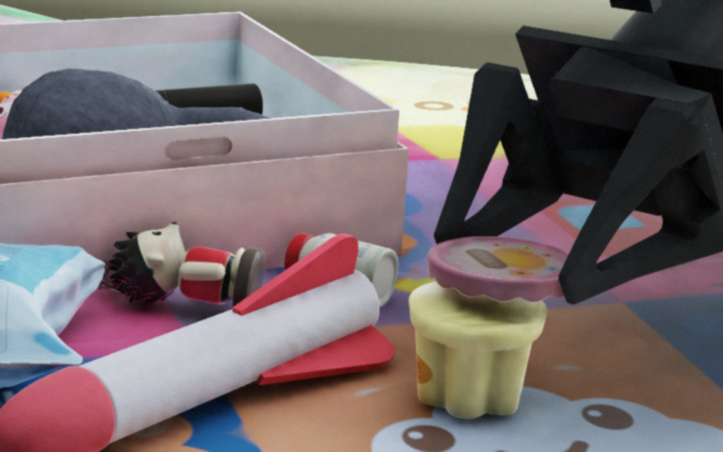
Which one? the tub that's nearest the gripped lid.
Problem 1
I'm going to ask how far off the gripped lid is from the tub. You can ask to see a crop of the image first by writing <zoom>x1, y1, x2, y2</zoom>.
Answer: <zoom>290, 132, 610, 452</zoom>
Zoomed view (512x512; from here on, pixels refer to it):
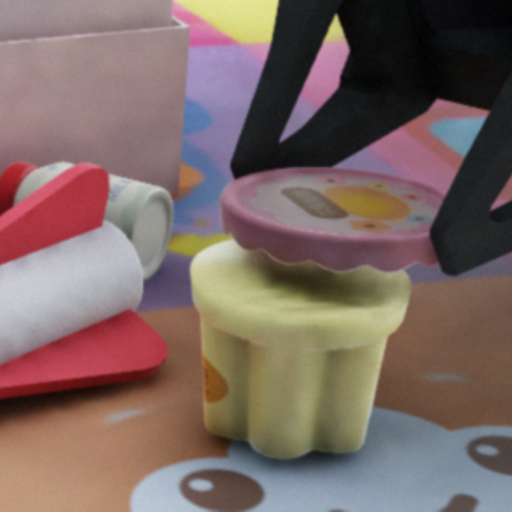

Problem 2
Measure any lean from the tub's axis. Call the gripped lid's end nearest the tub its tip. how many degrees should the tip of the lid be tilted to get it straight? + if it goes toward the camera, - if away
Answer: -4°

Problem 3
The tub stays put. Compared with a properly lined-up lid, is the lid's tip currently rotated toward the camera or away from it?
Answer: The tip is rotated 4° toward the camera.

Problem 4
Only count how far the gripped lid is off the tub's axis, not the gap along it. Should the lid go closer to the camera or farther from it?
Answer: Closer

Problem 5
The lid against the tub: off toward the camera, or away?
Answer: away

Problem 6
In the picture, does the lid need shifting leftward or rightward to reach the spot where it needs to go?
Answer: It needs shifting leftward.

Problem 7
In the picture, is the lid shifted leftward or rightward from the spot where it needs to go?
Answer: It's shifted rightward.

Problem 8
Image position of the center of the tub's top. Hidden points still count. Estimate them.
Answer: [300, 276]

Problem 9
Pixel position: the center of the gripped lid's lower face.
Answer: [340, 235]

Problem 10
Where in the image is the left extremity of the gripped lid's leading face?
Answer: [220, 225]

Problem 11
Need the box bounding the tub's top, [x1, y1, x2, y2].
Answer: [190, 234, 411, 320]

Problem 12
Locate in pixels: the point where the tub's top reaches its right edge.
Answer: [412, 286]

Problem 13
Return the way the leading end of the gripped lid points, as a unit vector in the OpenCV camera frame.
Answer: [-0.05, 0.96, 0.28]

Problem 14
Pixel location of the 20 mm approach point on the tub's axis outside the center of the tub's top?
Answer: [307, 196]

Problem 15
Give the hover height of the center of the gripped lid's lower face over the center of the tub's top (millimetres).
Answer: 6.4

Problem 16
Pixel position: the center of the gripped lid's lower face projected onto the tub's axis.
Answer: [303, 250]

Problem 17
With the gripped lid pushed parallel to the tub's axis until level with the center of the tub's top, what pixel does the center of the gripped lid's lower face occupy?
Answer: [338, 260]

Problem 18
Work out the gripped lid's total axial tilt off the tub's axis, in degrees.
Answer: 4
